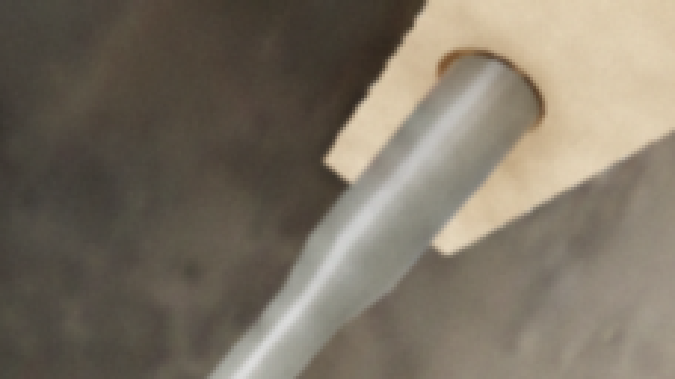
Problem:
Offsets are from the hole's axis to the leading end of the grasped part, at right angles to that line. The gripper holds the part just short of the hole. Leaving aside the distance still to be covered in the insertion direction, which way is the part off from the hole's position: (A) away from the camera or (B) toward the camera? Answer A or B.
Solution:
B

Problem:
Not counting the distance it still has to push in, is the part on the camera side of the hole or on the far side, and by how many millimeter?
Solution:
On the camera side, 3 mm.

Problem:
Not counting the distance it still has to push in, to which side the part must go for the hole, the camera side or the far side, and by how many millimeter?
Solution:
To the far side, 3 mm.
